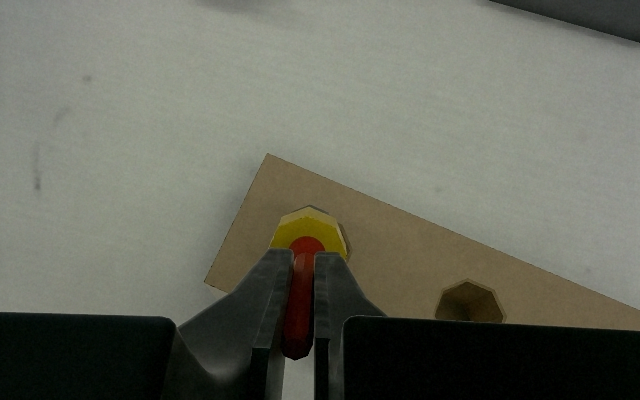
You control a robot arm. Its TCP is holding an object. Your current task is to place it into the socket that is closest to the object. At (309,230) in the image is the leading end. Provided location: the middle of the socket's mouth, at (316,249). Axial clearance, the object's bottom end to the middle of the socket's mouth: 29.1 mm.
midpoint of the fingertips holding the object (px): (304,243)
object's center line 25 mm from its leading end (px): (307,250)
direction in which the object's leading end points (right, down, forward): [0.01, -0.19, 0.98]
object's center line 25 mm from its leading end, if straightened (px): (313,209)
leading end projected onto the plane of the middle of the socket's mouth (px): (306,248)
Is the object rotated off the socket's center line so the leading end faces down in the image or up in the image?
up
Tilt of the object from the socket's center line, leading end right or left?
right
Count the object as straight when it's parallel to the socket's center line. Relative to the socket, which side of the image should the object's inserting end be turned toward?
Left
